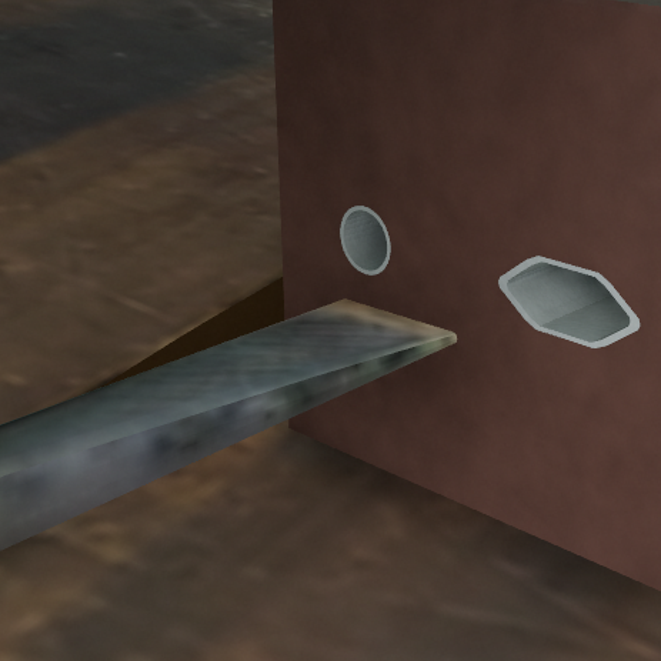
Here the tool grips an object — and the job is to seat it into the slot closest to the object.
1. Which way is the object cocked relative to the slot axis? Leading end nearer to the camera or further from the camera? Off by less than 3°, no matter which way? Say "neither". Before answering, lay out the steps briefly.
Leading end at (397, 320)
30 mm back along its center line: (167, 416)
If it were straight, that would be at (163, 408)
The difference has a component of 1.0 px nearer to the camera
At about 6.12 px/mm, that's 1.0 / 6.12 = 0.2 mm
Its back end leans asin(0.2 / 30) = 0° that way
Answer: neither
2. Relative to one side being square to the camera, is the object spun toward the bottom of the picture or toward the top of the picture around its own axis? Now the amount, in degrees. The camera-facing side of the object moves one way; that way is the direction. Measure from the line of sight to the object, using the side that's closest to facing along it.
down, 29°
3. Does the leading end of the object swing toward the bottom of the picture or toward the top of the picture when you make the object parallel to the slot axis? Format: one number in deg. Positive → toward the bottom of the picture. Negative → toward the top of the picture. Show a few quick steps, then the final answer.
Leading end at (397, 320)
30 mm back along its center line: (167, 416)
If it were straight, that would be at (163, 408)
The difference has a component of 8.6 px toward the bottom of the picture
At about 11.28 px/mm, that's 8.6 / 11.28 = 0.8 mm
Its back end leans asin(0.8 / 30) = 2° that way, so its leading end points toward the top of the picture
Answer: 2
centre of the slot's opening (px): (566, 302)
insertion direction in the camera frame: [0.63, -0.28, 0.72]
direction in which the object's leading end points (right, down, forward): [0.62, -0.31, 0.72]
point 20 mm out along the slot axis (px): (456, 348)
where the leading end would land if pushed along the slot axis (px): (554, 261)
